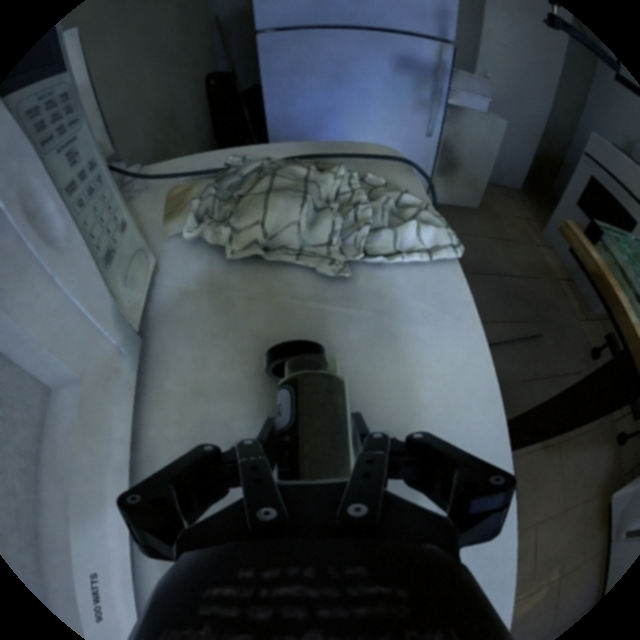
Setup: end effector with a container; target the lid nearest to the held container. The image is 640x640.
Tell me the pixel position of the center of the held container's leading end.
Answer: (311,364)

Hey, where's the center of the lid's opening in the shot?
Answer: (296,369)

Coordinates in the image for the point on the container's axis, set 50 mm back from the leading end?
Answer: (314,441)

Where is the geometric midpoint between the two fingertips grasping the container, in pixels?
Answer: (314,428)

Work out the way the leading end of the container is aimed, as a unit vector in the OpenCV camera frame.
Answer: [-0.04, -0.84, 0.54]

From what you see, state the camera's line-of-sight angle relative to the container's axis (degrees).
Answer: 66 degrees

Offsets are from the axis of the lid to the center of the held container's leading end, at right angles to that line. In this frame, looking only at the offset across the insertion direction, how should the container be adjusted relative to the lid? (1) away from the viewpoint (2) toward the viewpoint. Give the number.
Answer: 1

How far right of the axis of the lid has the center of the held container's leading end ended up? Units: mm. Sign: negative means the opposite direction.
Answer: 10.5

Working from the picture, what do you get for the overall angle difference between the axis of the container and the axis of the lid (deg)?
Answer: 6 degrees
